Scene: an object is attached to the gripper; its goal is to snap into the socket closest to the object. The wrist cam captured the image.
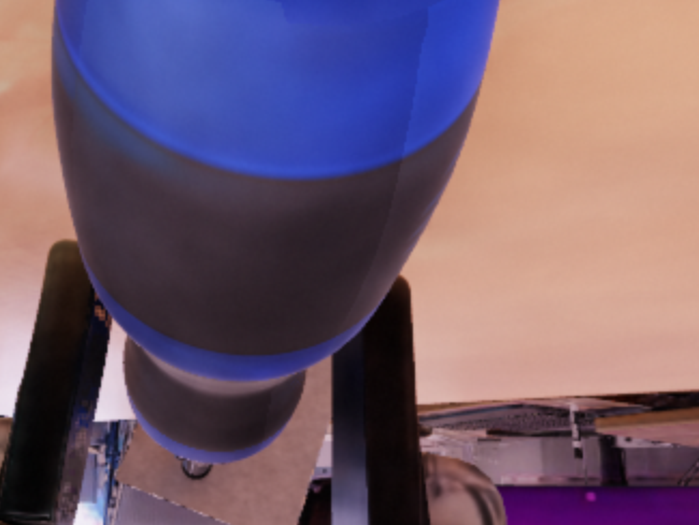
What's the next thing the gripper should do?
Swing the object's back end 9° down in the image, pivoting on its leading end. Then guide it straight in.
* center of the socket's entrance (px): (197, 463)
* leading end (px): (196, 461)
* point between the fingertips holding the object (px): (229, 275)
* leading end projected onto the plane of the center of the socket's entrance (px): (196, 462)
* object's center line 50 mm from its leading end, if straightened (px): (200, 449)
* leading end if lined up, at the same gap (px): (197, 463)
